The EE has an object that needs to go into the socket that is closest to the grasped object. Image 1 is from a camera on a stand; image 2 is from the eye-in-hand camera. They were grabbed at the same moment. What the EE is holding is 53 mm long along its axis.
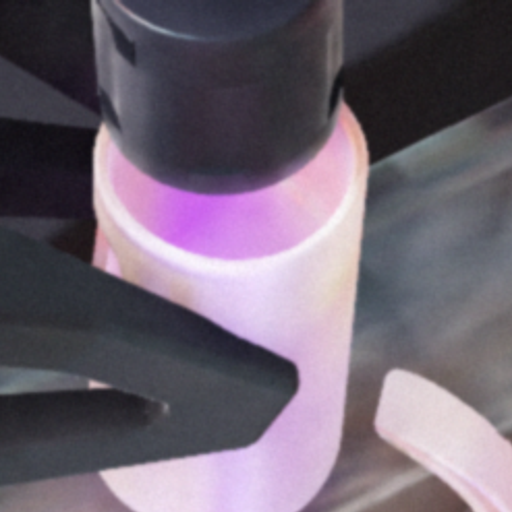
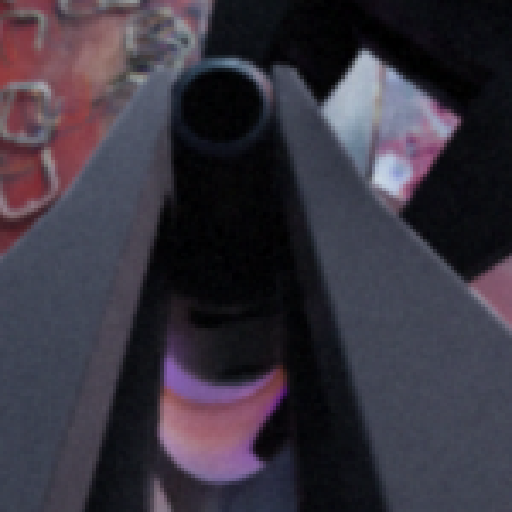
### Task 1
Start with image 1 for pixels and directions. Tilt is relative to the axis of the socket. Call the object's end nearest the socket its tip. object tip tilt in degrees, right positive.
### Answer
3
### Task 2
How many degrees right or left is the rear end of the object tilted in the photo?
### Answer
3° left.
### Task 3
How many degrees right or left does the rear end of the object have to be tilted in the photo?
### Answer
3° right.
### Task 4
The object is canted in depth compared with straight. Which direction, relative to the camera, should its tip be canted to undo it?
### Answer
Toward the camera
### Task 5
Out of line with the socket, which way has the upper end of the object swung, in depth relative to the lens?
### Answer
Toward the lens
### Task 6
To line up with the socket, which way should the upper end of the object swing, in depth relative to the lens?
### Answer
Away from the lens
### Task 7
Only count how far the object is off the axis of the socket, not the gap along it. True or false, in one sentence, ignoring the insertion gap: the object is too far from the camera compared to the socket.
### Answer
True, it is too far from the camera.
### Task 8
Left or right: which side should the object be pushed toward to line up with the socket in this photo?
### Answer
right
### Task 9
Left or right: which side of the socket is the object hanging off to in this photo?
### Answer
left
